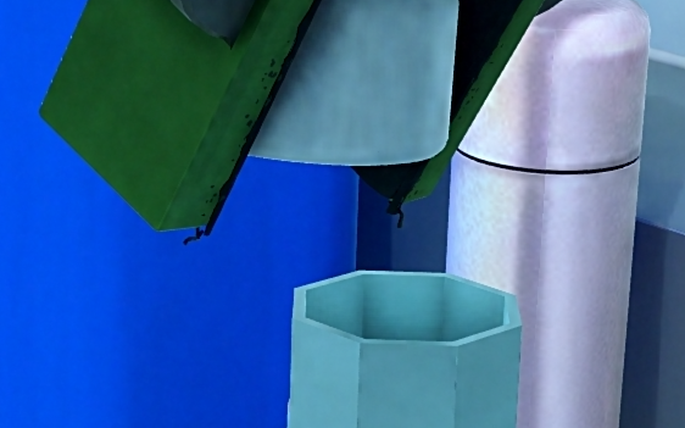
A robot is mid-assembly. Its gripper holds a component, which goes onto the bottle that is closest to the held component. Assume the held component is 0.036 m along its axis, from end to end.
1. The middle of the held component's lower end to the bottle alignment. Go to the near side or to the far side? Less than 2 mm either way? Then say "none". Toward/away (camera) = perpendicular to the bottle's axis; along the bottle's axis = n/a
Near side
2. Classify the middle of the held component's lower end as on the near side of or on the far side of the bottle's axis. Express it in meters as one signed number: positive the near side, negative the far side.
-0.0054
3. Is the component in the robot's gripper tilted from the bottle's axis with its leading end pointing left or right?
Left
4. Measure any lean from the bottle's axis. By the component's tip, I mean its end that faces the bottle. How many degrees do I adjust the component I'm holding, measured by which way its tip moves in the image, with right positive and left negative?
3.2°
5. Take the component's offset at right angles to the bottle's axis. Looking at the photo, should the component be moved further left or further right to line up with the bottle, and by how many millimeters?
Further right, 13.4 mm
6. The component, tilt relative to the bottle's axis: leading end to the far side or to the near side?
Near side
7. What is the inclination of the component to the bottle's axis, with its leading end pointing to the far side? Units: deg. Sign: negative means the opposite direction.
-5.1
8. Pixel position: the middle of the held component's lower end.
(301, 139)
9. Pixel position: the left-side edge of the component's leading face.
(156, 125)
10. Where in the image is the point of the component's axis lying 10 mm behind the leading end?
(308, 56)
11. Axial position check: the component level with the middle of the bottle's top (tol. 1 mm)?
No
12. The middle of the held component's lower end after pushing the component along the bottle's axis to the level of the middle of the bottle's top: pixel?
(297, 287)
